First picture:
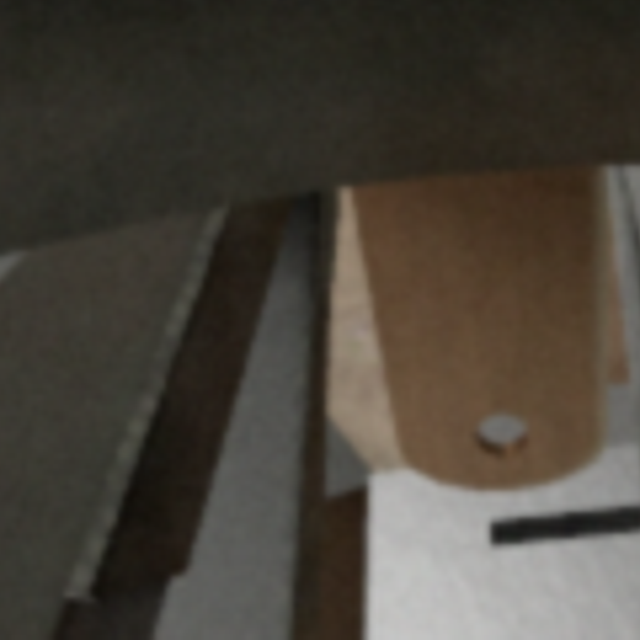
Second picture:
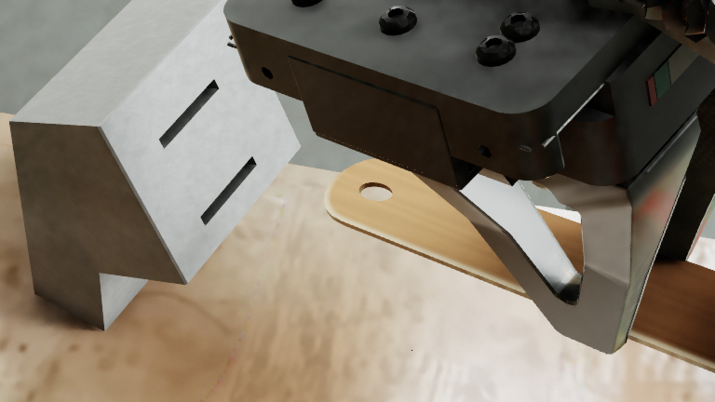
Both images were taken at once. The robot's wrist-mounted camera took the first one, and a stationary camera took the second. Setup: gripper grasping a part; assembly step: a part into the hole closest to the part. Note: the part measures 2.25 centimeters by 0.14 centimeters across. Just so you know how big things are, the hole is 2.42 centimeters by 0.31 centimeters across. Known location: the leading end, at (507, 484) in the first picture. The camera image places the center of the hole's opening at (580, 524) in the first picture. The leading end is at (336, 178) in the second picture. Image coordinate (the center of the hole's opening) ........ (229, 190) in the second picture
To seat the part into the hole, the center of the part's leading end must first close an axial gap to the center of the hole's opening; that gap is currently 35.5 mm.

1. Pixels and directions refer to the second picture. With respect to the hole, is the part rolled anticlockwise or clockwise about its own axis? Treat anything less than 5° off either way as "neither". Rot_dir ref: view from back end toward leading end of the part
neither
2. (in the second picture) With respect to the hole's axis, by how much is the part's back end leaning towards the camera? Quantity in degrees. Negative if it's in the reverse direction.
3
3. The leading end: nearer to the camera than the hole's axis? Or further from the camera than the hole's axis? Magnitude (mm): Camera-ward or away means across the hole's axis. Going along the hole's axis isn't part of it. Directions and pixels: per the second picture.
2.0 mm nearer
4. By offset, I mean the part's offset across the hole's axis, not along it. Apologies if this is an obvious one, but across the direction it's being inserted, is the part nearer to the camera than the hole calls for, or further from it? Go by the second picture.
nearer
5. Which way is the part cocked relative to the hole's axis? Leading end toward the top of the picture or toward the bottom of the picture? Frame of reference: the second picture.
up
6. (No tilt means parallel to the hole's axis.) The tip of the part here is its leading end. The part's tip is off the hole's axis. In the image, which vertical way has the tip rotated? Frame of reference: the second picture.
Up
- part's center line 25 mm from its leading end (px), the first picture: (497, 373)
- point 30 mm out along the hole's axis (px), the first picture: (532, 450)
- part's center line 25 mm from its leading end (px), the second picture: (414, 208)
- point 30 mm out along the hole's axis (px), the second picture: (321, 198)
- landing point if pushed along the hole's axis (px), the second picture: (225, 170)
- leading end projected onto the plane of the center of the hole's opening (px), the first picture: (568, 569)
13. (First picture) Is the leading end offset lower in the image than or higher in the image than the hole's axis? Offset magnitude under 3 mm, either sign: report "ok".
lower
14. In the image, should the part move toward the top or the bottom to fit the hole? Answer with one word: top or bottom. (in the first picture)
top
